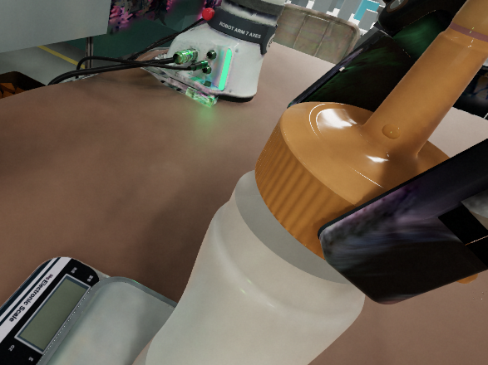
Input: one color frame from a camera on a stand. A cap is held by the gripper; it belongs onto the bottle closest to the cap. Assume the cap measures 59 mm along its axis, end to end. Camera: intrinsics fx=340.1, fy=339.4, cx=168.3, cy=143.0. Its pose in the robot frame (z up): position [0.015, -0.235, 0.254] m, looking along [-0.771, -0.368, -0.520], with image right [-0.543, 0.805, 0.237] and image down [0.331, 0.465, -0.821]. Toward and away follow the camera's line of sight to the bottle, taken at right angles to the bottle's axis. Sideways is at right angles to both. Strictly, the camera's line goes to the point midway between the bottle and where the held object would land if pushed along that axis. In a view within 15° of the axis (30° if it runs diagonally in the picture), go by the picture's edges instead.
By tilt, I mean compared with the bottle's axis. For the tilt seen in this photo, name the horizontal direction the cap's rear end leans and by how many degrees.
Right, 3°

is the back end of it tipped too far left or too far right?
right

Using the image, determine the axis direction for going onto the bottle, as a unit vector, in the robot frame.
[0.00, 0.00, -1.00]

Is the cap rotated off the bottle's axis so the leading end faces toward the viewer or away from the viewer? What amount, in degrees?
away, 4°

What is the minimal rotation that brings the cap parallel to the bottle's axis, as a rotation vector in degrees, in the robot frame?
[2, -4, 0]

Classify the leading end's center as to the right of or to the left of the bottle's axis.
right

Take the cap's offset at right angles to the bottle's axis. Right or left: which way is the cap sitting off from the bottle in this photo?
right

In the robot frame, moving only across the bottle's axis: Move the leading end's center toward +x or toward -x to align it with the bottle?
+x
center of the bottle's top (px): (289, 244)
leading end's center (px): (340, 201)
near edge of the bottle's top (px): (257, 289)
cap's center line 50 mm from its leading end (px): (467, 39)
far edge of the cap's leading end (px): (362, 166)
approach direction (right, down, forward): [-0.24, 0.82, 0.52]
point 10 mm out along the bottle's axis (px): (302, 223)
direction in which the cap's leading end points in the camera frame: [-0.23, 0.78, 0.59]
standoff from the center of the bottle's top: 22 mm
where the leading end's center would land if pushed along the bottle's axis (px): (306, 250)
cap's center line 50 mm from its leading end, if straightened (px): (455, 33)
